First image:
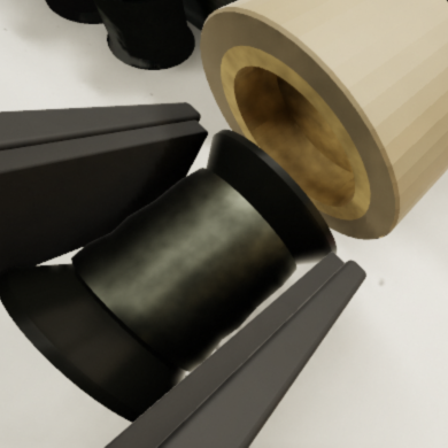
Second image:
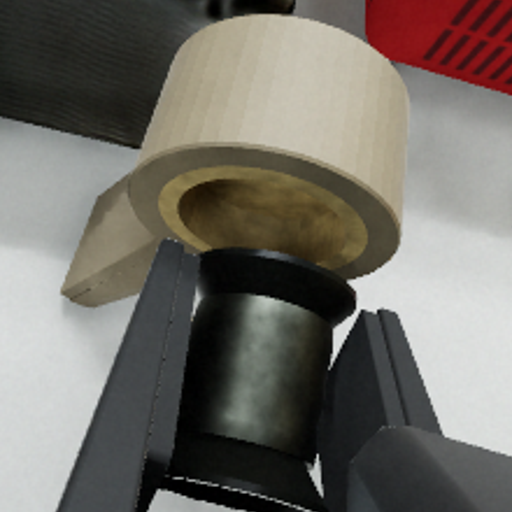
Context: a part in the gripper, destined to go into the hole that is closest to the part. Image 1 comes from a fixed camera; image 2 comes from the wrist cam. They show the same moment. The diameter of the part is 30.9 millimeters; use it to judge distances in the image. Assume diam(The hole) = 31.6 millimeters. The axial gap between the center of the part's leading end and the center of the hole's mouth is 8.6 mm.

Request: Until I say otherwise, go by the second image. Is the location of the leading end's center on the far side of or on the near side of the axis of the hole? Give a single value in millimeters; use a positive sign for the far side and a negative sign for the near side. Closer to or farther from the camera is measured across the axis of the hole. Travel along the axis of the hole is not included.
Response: 5

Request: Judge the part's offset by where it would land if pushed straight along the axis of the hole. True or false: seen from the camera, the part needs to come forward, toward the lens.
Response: True

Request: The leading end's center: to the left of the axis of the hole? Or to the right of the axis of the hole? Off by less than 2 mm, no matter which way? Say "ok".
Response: Right

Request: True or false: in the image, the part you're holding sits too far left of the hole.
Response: False

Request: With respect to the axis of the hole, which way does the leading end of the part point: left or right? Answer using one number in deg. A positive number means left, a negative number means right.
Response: -1

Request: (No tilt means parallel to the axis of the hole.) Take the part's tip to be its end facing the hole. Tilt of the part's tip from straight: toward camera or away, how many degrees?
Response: Toward, 3°

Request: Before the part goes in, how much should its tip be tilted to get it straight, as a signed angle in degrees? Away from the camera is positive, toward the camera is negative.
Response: +3°

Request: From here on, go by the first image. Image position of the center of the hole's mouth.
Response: (292,143)

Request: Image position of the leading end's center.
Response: (276,198)

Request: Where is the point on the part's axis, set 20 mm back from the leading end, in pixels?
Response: (180,278)

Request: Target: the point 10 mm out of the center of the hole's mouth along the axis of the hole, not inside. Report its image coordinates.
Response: (250,174)

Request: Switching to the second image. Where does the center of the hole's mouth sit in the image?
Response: (261,225)

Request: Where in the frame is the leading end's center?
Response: (272,285)

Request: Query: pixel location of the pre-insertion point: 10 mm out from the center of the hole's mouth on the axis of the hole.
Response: (250,276)

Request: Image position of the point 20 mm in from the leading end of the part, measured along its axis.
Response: (248,401)

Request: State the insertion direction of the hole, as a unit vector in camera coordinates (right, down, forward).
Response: [0.17, -0.77, 0.62]

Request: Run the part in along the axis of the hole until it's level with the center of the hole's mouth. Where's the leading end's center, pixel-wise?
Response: (280,242)

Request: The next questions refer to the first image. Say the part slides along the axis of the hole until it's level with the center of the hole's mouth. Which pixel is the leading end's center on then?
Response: (309,171)
